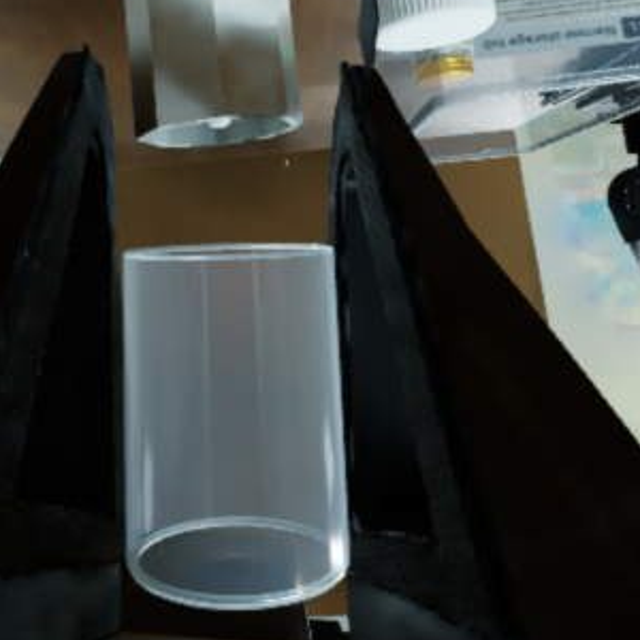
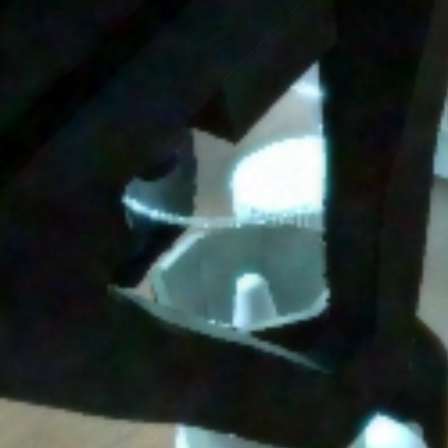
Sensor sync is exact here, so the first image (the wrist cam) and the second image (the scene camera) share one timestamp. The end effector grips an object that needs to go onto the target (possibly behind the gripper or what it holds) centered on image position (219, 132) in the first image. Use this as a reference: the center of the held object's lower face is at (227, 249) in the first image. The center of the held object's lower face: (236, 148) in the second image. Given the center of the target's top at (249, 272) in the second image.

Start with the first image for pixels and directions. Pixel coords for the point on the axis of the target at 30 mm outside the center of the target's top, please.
(239, 334)
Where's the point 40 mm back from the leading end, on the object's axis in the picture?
(237, 547)
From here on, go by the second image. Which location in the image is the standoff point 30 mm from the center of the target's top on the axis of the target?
(219, 49)
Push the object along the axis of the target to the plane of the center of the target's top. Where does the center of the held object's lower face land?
(252, 274)
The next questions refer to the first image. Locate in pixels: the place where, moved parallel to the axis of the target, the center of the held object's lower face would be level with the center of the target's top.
(216, 133)
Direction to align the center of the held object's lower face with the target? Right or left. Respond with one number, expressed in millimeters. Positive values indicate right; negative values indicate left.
0.6
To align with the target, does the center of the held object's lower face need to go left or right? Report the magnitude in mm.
right, 0.6 mm
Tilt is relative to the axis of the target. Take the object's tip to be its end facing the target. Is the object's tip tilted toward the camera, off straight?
No.
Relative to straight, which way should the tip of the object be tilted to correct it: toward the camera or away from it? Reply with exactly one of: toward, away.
toward
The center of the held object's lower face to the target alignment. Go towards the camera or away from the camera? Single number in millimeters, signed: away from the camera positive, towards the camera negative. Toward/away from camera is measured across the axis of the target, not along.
0.1
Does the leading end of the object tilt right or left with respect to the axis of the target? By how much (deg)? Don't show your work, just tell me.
right, 4°
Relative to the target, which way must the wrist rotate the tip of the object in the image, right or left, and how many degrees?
Left, 4 degrees
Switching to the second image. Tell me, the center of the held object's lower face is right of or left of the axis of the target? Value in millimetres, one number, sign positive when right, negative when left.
0.3
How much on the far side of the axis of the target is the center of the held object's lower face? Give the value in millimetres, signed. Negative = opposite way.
-0.5
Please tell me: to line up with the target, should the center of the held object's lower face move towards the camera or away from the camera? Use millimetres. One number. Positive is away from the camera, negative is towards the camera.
0.5
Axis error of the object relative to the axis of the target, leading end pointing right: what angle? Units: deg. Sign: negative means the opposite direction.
0
